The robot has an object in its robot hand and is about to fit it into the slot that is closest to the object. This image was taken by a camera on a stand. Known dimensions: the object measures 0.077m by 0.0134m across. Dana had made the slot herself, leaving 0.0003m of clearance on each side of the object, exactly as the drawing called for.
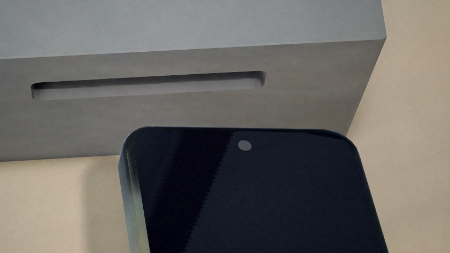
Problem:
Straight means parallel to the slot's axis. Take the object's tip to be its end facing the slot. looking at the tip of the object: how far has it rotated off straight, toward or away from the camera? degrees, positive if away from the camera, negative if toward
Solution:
+17°
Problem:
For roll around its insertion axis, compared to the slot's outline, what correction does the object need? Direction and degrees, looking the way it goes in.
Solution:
Counterclockwise 10°
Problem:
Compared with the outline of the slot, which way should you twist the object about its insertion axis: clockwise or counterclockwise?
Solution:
Twist it counterclockwise.
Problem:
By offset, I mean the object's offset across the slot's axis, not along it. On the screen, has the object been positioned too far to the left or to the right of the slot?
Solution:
It has been positioned too far to the right.
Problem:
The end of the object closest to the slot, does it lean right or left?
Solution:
It leans left.
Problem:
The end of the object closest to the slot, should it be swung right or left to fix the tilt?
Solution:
It should be swung right.
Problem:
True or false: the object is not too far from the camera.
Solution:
True
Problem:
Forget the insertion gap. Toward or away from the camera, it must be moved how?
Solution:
Away from the camera
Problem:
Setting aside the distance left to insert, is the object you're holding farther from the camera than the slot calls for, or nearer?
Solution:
Nearer
